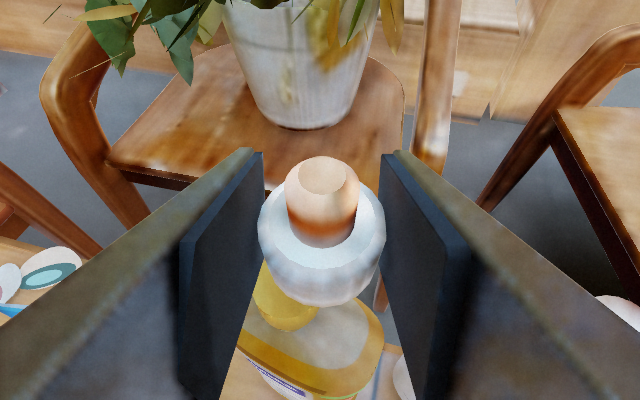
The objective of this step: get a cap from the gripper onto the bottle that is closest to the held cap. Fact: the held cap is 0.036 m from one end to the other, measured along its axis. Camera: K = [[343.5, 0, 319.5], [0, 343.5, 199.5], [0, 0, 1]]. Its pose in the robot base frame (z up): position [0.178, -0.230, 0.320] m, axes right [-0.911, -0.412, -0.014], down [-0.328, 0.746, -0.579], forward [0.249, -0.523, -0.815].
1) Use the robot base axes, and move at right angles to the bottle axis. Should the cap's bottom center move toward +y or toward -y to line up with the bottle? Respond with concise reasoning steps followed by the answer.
Move to the right ≈ -12.6 mm, along [-0.84, -0.55, 0.00]
Move away from the viewer ≈ 5.4 mm, along [0.55, -0.84, 0.00]
y: -12.6 × -0.55 + 5.4 × -0.84 = 2.4 mm
=> +y
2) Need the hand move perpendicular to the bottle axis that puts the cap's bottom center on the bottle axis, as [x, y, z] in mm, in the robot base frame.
[13.5, 2.4, 0.0]
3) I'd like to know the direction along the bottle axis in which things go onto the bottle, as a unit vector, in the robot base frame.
[0.00, 0.00, -1.00]
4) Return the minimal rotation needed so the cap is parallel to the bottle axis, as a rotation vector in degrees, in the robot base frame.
[2, 2, 0]
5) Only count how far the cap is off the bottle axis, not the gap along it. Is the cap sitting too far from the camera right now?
No
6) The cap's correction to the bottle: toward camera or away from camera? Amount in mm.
Away from camera, 5.4 mm.
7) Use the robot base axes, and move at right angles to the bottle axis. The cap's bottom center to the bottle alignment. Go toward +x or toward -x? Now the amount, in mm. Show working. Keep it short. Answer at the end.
Move to the right ≈ -12.6 mm, along [-0.84, -0.55, 0.00]
Move away from the viewer ≈ 5.4 mm, along [0.55, -0.84, 0.00]
x: -12.6 × -0.84 + 5.4 × 0.55 = 13.6 mm
=> +x, 13.6 mm
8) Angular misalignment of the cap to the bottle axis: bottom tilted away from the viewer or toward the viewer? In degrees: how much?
away, 3 degrees
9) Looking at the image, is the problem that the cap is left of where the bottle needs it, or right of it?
It's right of it.
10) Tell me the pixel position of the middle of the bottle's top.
(286, 283)
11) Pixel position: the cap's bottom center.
(322, 251)
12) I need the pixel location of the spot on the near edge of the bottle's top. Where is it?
(289, 318)
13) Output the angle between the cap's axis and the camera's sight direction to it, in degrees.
24 degrees
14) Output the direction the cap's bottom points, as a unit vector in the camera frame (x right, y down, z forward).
[0.01, 0.54, 0.84]
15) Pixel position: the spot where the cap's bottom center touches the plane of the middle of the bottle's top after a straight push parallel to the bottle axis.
(322, 292)
